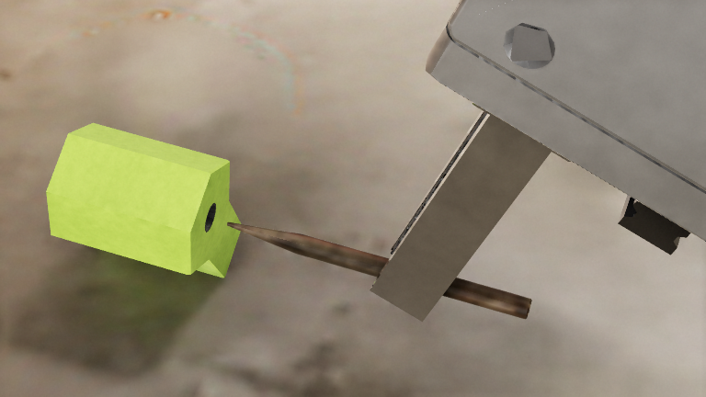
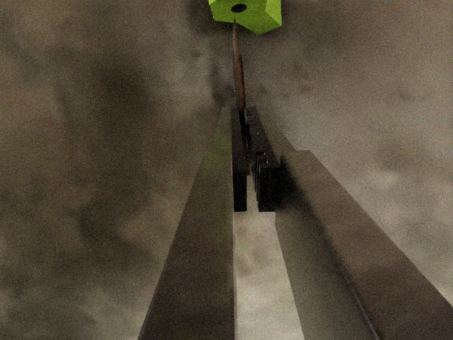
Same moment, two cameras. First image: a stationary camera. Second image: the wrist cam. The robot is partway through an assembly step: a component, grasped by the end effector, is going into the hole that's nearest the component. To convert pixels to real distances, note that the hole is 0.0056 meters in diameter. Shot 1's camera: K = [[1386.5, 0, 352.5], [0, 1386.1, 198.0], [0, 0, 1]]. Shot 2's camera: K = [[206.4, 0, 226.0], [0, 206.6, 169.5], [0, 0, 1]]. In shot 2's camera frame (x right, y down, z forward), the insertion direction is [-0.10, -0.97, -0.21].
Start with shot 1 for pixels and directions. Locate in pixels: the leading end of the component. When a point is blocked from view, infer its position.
[227, 223]

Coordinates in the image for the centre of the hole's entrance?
[210, 217]

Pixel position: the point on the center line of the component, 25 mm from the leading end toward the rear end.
[340, 255]

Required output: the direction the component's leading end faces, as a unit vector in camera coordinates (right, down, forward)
[-0.95, -0.26, 0.17]

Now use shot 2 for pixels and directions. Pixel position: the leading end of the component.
[234, 19]

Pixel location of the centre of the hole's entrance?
[238, 8]

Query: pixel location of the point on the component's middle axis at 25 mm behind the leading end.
[239, 84]

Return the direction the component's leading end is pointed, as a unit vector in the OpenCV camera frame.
[-0.09, -0.98, -0.20]

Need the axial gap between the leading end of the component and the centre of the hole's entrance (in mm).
5 mm

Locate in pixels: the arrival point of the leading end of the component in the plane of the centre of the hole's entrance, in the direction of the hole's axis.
[233, 6]

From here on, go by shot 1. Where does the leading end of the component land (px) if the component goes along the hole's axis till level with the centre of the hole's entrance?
[206, 217]

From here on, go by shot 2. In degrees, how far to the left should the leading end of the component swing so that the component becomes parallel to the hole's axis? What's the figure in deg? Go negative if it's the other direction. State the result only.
1

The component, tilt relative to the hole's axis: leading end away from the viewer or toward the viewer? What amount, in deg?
Away, 1°

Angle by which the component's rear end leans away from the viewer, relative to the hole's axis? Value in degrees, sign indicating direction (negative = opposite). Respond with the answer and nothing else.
-1

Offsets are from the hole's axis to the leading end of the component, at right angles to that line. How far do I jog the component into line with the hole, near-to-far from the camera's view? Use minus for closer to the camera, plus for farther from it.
+2 mm

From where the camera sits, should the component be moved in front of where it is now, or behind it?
behind

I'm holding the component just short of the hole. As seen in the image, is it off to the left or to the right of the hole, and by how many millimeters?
To the left, 2 mm

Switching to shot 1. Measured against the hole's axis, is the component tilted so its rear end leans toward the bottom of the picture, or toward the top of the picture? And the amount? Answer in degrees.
0°

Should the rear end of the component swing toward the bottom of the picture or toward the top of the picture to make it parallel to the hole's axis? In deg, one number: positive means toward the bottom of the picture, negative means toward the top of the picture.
0
